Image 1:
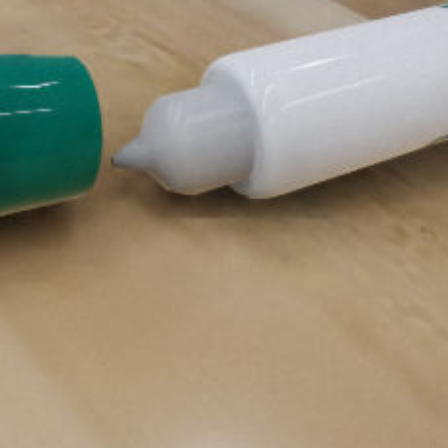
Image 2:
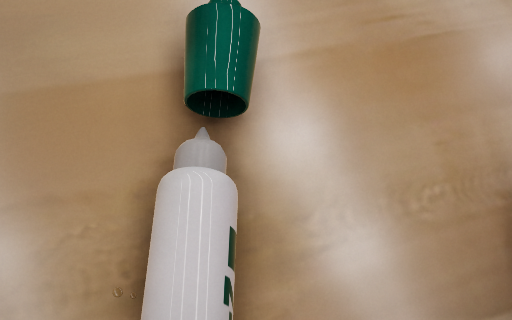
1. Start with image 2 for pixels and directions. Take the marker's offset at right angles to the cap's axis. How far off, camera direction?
3.9 mm too far from the camera.

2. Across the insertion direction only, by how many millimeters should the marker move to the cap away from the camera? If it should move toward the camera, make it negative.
-3.9 mm

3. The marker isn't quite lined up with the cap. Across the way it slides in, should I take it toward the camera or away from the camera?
toward

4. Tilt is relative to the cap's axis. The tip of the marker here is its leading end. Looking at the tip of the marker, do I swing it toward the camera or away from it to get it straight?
Toward

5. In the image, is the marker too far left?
Yes

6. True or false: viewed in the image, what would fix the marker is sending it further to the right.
True

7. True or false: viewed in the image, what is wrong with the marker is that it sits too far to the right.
False
